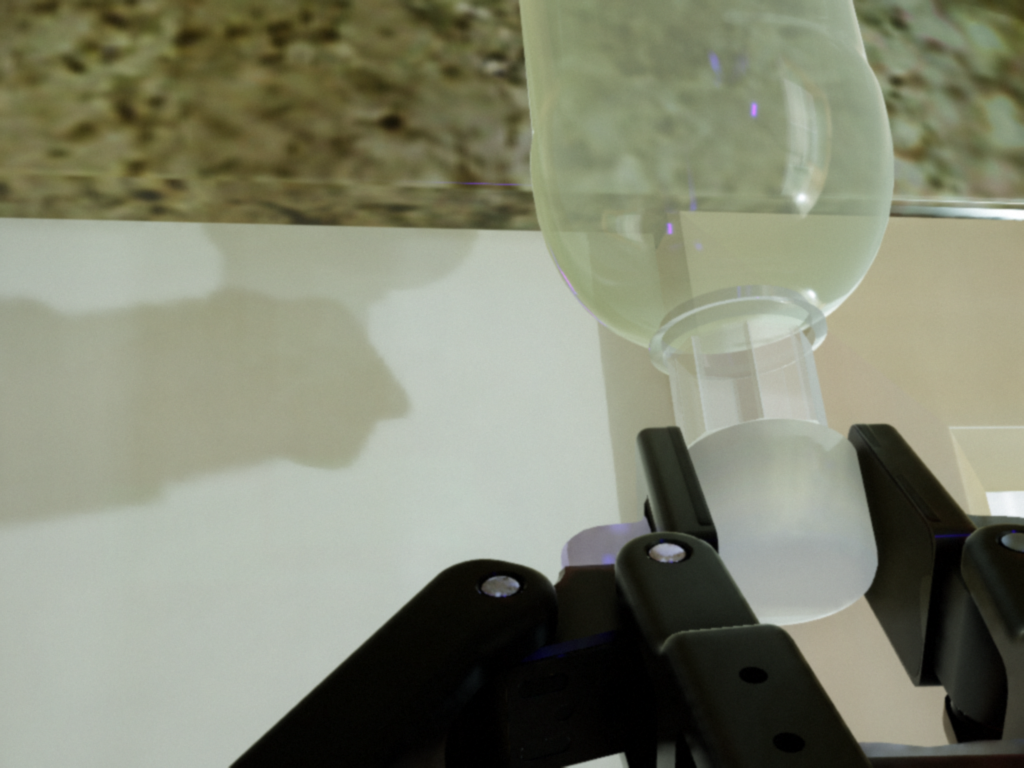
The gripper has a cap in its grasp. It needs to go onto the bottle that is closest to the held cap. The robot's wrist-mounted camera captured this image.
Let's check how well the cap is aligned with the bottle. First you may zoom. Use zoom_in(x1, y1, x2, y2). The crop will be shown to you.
zoom_in(600, 360, 930, 690)
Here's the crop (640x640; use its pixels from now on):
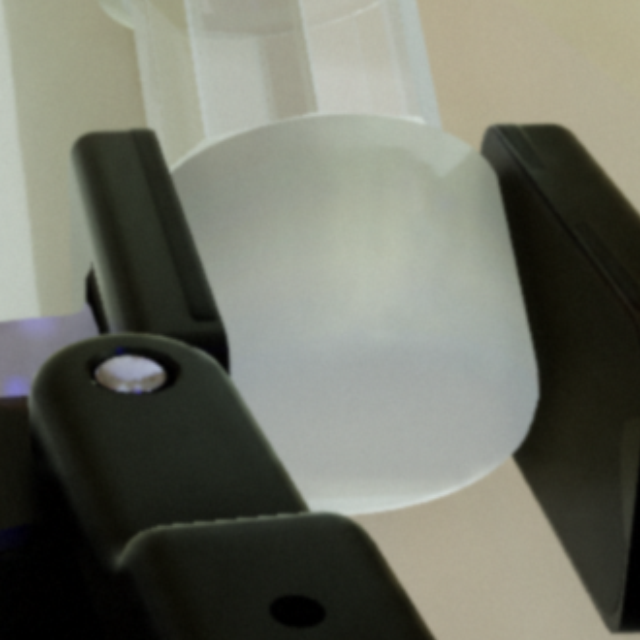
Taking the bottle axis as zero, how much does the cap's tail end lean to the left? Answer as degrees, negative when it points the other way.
1
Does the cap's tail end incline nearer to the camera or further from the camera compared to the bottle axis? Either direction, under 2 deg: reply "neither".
Nearer
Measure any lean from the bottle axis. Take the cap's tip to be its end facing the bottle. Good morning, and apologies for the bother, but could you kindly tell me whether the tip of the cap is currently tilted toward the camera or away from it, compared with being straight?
Away
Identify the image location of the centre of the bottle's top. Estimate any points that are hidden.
(300, 165)
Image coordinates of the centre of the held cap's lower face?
(317, 219)
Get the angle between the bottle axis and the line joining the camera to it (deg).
71
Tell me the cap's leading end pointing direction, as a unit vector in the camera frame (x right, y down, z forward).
[0.01, -0.78, 0.63]
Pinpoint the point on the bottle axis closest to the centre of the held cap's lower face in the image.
(309, 220)
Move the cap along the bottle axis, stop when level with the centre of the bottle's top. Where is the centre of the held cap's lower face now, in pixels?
(307, 164)
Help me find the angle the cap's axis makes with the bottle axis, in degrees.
16
